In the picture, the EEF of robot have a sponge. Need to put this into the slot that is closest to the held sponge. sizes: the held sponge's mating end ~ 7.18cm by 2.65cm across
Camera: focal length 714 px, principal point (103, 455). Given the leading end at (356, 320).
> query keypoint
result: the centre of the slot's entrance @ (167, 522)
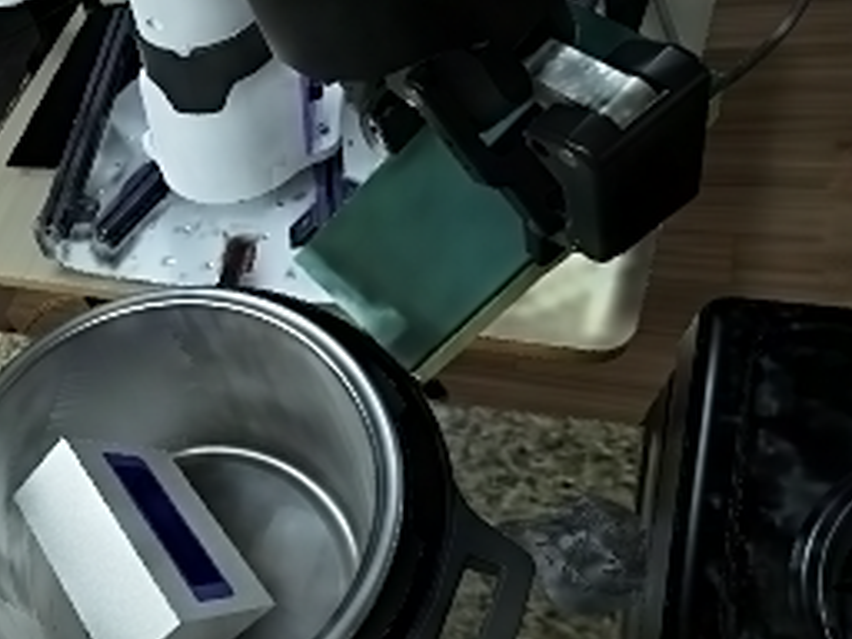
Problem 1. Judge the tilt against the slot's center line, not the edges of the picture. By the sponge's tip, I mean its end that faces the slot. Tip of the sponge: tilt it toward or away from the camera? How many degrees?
Away, 4.1°

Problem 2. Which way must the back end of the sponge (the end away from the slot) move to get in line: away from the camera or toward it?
Toward it

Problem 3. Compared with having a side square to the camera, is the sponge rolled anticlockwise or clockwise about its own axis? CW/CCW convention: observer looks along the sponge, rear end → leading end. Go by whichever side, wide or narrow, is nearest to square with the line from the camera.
Clockwise
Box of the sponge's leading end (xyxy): [290, 259, 425, 385]
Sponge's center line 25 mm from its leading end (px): (404, 273)
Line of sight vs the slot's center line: 63.7°
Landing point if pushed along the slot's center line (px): (161, 514)
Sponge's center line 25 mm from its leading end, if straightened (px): (403, 273)
